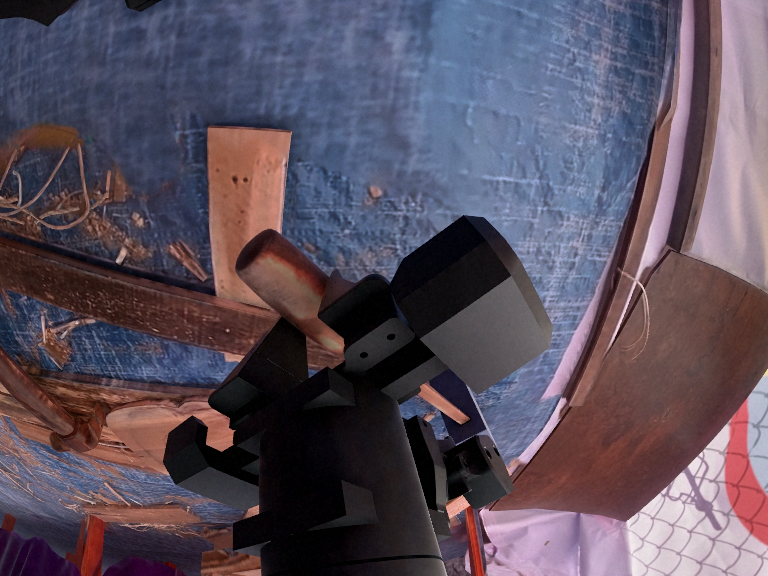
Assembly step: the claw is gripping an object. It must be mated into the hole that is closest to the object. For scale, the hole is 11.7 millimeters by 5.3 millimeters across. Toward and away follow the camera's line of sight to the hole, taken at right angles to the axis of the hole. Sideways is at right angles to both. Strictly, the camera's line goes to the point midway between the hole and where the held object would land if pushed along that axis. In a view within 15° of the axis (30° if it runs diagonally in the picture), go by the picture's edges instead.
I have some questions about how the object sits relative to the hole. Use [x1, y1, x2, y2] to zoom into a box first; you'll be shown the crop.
[410, 360, 510, 460]
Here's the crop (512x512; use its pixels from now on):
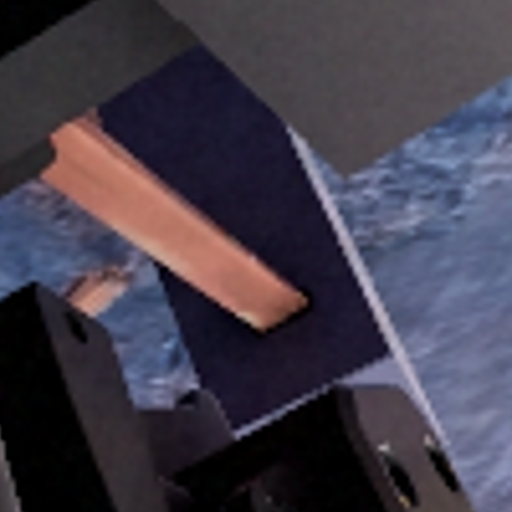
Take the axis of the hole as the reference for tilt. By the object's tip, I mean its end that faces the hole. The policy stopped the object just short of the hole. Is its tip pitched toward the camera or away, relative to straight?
Its tip is pitched away from the camera.
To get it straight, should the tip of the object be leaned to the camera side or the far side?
Lean it 2° to the camera side.
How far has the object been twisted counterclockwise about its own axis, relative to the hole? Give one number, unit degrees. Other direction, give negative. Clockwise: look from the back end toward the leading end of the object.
0
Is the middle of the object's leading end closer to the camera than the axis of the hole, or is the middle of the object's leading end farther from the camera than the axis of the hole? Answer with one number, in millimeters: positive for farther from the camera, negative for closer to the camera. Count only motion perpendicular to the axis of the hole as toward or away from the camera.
-2.3
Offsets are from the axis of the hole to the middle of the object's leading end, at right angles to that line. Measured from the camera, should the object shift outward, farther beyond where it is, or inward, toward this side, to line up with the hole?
Outward
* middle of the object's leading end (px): (285, 315)
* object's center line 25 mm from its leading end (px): (228, 271)
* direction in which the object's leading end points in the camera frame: [0.57, 0.59, 0.58]
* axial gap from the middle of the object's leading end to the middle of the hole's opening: 1.9 mm
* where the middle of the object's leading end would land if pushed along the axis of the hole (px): (288, 320)
